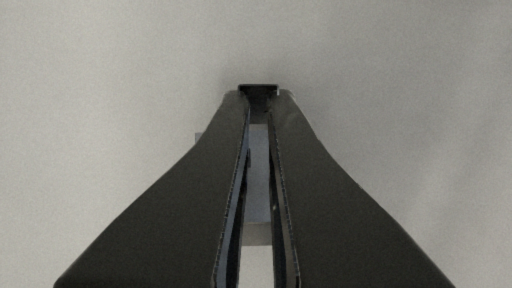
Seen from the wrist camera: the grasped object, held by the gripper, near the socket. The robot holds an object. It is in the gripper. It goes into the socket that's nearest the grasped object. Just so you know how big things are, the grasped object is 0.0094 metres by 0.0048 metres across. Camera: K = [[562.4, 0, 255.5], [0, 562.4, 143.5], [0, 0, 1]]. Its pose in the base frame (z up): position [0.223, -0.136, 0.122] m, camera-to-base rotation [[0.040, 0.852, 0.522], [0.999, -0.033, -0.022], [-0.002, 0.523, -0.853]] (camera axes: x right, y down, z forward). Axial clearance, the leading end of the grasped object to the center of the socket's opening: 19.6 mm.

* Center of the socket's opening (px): [231, 158]
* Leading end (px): [259, 131]
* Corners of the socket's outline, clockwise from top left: [212, 148], [250, 147], [250, 167], [211, 168]
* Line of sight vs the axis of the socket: 30°
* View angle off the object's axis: 24°
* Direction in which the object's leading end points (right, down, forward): [0.02, 0.38, 0.92]
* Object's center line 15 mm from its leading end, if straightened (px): [257, 97]
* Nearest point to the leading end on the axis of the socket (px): [225, 121]
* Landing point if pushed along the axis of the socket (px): [261, 167]

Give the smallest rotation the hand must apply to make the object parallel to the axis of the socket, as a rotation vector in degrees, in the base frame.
[0, -8, 1]

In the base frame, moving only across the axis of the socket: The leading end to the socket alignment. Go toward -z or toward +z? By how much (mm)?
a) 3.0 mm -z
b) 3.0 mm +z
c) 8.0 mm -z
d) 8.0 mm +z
a

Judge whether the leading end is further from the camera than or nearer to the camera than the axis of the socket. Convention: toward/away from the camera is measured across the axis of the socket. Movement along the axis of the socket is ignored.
Nearer

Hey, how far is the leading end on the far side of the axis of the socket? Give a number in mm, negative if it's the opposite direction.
-4.1

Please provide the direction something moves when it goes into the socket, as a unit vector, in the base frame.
[0.89, 0.00, -0.46]

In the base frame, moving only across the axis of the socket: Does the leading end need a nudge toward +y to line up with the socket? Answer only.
No

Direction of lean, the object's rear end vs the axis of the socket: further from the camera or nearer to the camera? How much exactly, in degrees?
8° nearer

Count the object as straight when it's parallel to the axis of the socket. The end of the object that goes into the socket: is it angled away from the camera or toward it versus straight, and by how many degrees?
Away from the camera, 8°

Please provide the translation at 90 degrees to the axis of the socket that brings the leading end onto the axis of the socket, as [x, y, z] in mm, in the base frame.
[-1.6, -8.9, -3.0]
